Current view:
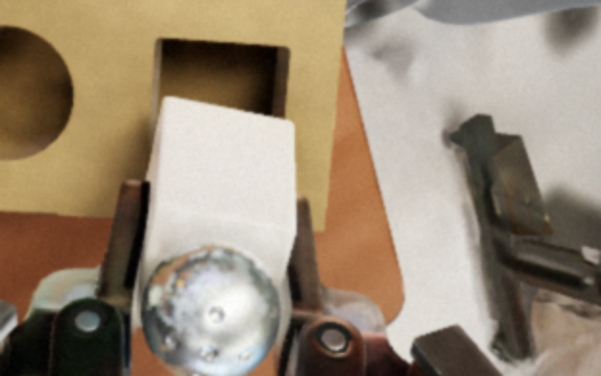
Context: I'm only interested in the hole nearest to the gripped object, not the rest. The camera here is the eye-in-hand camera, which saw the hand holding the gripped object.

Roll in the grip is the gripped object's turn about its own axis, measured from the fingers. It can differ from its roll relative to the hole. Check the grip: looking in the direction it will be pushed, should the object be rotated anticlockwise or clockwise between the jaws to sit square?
It should be rotated anticlockwise between the jaws.
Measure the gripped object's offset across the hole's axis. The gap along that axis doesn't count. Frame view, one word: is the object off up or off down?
down
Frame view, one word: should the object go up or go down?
up
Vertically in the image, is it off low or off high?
Low
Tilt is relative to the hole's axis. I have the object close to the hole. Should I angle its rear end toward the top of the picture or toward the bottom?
Top
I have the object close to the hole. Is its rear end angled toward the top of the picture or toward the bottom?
Bottom
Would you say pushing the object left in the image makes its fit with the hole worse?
Yes
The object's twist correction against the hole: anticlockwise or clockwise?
The twist correction is anticlockwise.
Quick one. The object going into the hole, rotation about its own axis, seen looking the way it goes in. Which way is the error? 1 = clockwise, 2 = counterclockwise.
1
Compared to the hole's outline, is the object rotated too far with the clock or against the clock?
with
